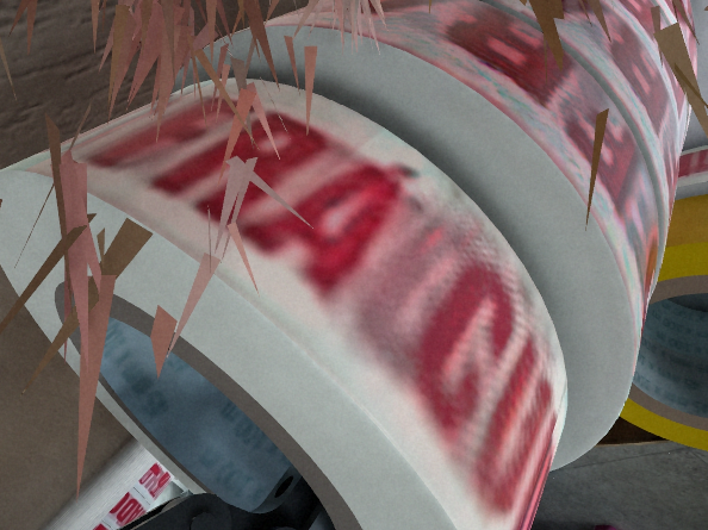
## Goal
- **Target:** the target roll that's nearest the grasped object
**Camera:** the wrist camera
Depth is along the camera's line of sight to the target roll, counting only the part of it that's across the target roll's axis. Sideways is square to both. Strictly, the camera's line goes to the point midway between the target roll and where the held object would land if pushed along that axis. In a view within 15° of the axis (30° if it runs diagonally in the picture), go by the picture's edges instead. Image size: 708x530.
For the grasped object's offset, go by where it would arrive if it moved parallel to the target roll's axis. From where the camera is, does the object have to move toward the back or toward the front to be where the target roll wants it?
front
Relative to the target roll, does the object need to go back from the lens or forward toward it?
Forward toward the lens, 6.1 mm.
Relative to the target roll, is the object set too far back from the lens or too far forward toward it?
Too far back from the lens, 6.1 mm.
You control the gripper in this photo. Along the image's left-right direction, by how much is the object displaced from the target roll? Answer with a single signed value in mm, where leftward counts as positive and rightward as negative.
+1.9 mm
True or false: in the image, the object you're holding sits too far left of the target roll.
True
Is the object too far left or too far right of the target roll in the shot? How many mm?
Left, 1.9 mm
